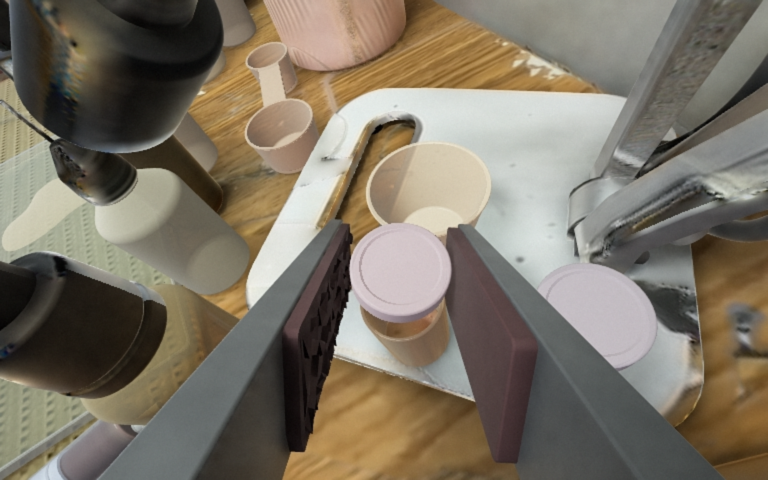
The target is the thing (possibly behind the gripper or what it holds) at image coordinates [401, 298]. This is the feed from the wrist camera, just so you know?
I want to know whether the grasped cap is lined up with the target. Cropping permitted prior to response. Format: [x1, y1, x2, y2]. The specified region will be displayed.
[290, 190, 500, 400]
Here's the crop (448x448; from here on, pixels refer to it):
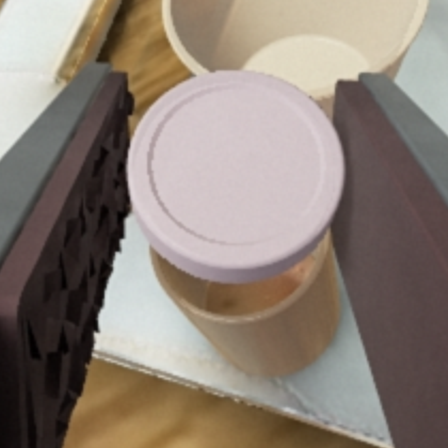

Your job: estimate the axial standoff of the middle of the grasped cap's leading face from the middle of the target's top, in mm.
5.1 mm

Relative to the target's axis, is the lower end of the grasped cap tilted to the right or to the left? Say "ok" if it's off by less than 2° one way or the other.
left

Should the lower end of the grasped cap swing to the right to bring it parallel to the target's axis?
yes

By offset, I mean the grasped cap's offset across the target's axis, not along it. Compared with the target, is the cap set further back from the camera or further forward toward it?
Further back

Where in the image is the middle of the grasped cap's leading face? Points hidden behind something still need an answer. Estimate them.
(233, 181)

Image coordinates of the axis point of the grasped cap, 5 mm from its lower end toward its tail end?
(235, 163)

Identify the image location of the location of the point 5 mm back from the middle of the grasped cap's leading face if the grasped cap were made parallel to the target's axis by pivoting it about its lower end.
(226, 162)

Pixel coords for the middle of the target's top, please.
(237, 231)

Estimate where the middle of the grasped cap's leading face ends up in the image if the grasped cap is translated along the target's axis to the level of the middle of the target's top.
(240, 199)

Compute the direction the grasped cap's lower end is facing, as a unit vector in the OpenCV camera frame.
[0.00, 0.48, 0.88]
